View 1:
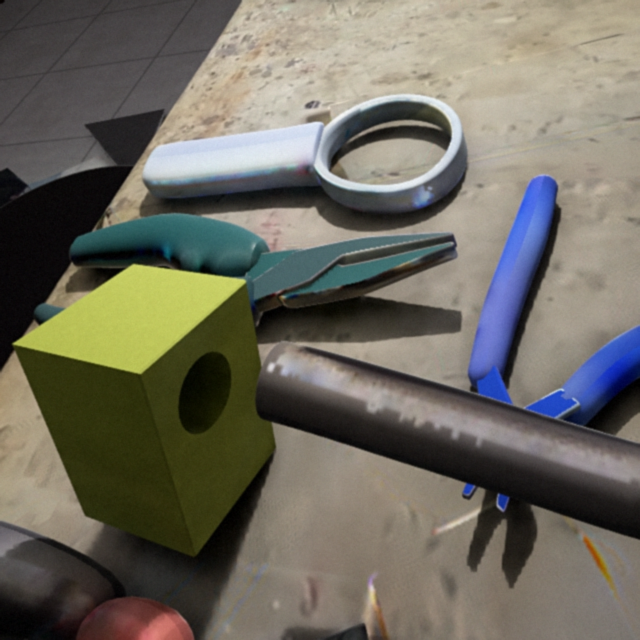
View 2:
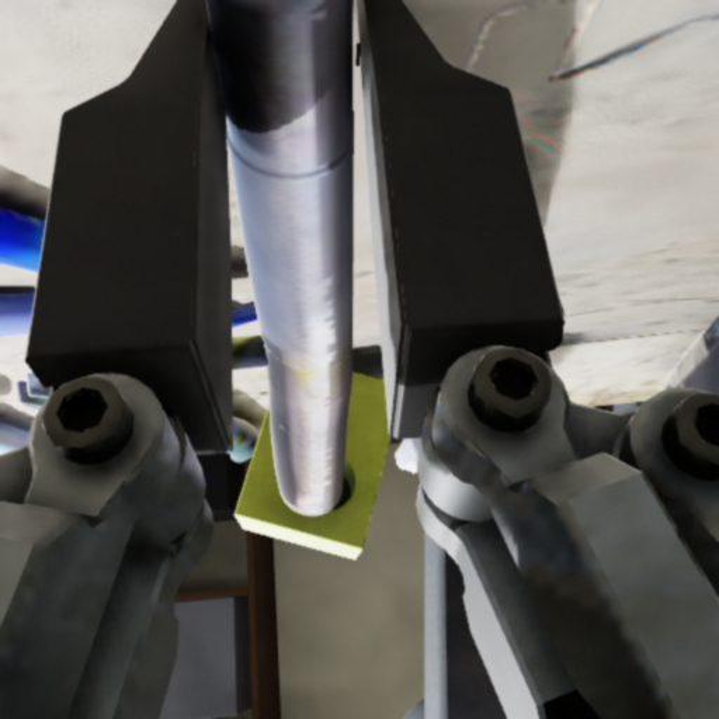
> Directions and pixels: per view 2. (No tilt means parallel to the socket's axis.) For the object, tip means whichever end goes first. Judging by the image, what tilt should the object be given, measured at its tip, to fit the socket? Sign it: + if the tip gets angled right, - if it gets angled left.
-2°
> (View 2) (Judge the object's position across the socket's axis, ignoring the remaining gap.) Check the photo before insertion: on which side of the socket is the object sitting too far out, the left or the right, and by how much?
The left, 3.8 mm
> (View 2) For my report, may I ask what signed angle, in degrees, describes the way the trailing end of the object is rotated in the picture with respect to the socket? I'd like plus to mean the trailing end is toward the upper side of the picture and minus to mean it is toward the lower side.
+9°
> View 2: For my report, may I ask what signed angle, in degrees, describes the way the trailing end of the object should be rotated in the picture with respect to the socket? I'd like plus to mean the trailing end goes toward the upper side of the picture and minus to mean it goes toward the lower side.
-9°
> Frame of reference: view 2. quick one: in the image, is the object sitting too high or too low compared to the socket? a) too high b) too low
b
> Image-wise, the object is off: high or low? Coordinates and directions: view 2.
Low
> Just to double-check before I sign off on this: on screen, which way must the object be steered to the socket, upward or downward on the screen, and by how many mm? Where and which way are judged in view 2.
Upward, 5.6 mm
